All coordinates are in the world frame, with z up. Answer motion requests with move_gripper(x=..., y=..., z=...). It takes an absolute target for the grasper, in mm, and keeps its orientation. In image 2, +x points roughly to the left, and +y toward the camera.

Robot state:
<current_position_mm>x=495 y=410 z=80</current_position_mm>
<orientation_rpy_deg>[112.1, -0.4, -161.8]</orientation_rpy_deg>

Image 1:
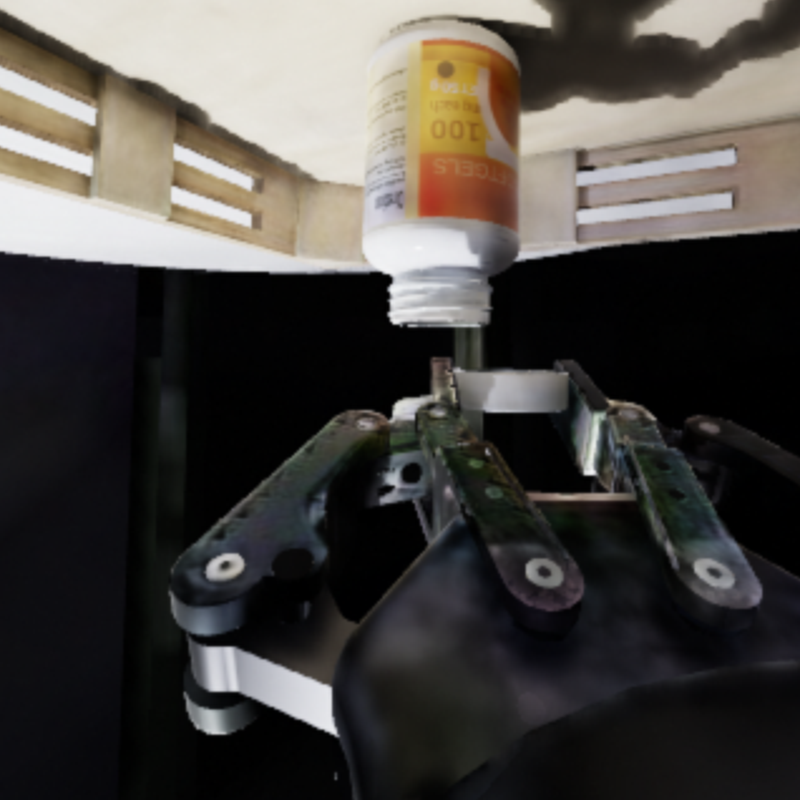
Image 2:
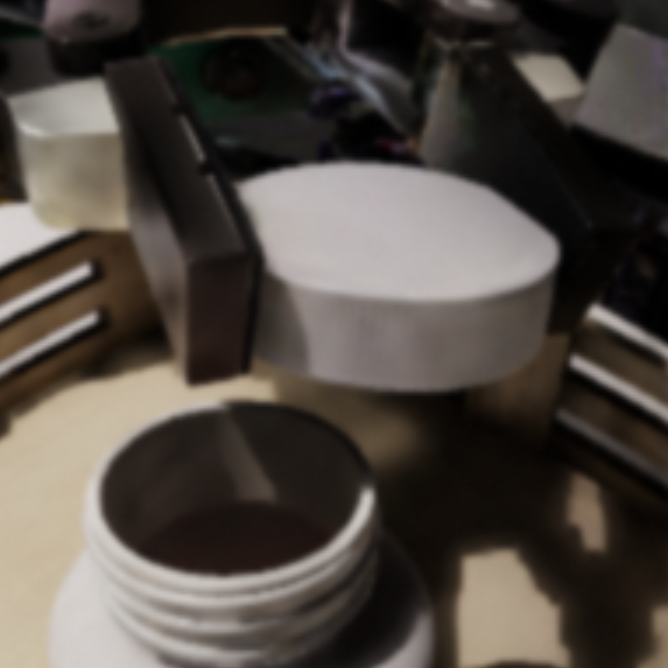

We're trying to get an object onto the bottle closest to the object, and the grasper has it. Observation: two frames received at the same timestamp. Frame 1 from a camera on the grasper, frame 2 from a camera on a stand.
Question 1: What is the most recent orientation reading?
[112.1, -0.4, -161.8]

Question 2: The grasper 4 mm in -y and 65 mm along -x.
move_gripper(x=430, y=406, z=80)

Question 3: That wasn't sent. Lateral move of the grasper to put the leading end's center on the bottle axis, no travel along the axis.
move_gripper(x=513, y=426, z=80)
